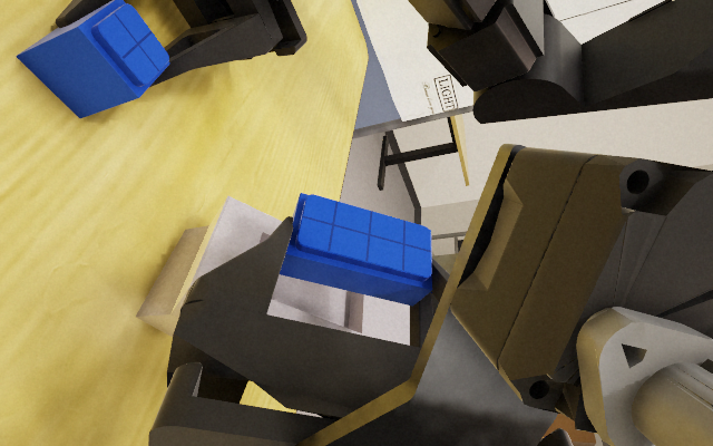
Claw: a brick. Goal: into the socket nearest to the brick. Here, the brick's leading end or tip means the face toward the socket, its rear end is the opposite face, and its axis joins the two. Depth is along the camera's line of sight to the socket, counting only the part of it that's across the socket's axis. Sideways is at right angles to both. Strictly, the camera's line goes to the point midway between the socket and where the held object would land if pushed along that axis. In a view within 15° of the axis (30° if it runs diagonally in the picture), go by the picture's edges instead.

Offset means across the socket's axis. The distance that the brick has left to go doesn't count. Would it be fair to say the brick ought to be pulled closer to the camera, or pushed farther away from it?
pushed

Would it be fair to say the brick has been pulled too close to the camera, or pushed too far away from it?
pulled

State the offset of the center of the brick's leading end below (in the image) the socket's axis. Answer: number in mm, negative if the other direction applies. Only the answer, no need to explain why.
4.3

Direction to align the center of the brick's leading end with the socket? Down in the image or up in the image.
Up

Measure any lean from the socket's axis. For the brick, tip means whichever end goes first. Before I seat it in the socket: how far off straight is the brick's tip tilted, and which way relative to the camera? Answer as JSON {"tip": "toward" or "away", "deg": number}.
{"tip": "away", "deg": 15}

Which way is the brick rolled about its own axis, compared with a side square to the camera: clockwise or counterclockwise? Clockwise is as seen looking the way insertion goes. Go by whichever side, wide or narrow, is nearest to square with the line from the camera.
Counterclockwise

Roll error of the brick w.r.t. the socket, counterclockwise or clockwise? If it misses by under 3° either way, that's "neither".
neither
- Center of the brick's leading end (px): [351, 260]
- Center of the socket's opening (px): [312, 283]
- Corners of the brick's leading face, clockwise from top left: [292, 216], [413, 249], [413, 306], [277, 274]
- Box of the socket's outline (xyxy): [245, 231, 364, 333]
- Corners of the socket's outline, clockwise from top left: [262, 231], [364, 278], [362, 333], [245, 289]
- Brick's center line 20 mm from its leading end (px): [366, 239]
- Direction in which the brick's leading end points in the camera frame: [-0.32, 0.53, 0.78]
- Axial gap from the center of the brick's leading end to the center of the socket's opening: 37.6 mm
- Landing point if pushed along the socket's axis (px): [312, 293]
